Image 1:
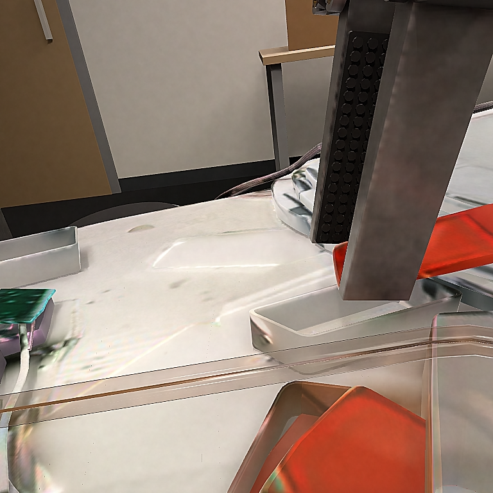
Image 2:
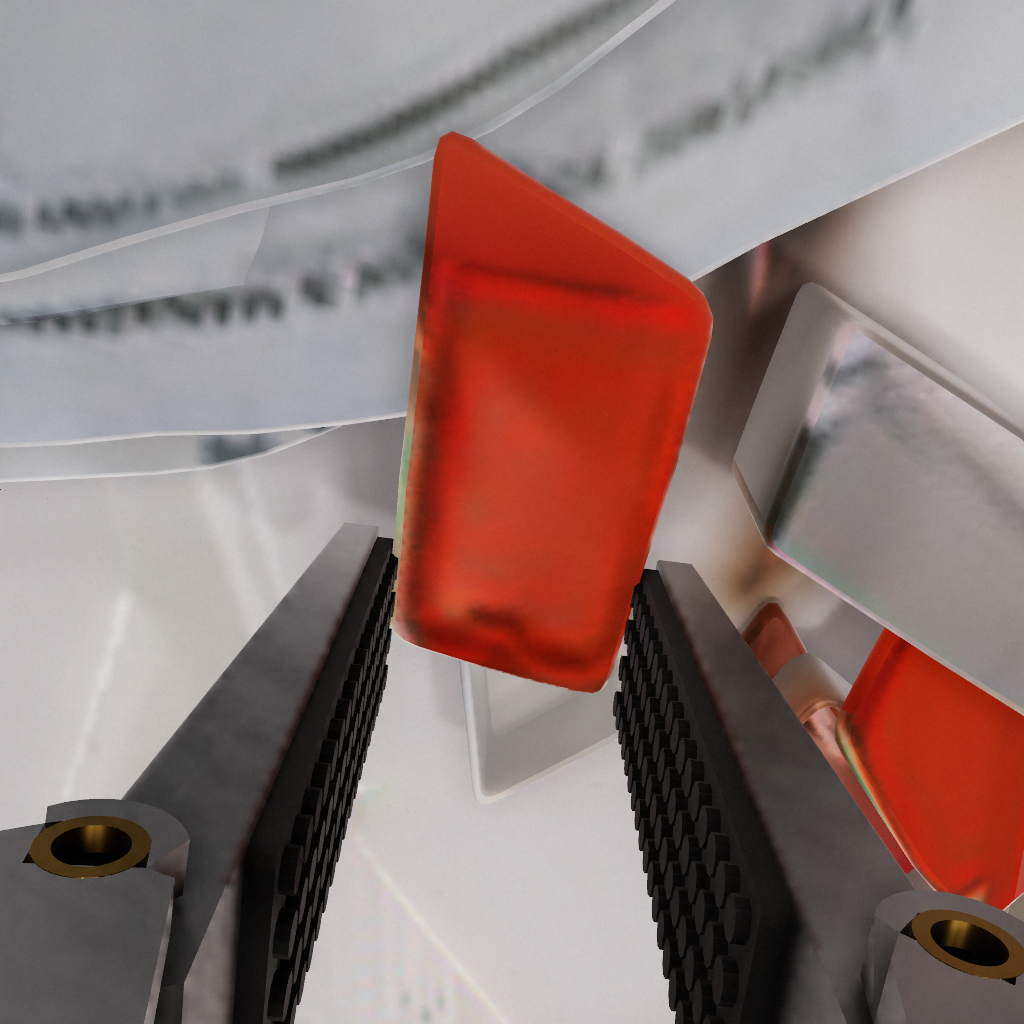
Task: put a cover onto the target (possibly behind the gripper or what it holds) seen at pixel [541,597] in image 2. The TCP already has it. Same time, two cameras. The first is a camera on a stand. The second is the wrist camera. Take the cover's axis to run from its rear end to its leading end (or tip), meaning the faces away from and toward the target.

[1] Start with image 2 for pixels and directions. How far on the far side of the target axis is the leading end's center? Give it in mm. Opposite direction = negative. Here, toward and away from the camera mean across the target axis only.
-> -27.8

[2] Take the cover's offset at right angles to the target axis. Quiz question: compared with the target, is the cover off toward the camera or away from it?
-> Toward it

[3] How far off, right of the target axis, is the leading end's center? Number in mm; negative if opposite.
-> -0.6

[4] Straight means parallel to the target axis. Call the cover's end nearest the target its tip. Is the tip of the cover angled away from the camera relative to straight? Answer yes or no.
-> no

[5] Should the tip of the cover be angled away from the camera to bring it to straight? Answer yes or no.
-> yes

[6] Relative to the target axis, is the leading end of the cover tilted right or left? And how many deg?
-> 0°
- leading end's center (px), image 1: [424, 253]
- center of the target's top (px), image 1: [352, 299]
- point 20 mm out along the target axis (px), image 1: [351, 250]
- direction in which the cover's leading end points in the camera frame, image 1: [0.24, 0.85, 0.47]
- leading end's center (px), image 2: [540, 441]
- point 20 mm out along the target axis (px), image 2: [539, 681]
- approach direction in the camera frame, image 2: [0.03, -0.44, 0.90]
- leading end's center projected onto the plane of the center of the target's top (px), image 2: [541, 404]
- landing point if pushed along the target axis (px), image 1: [422, 282]
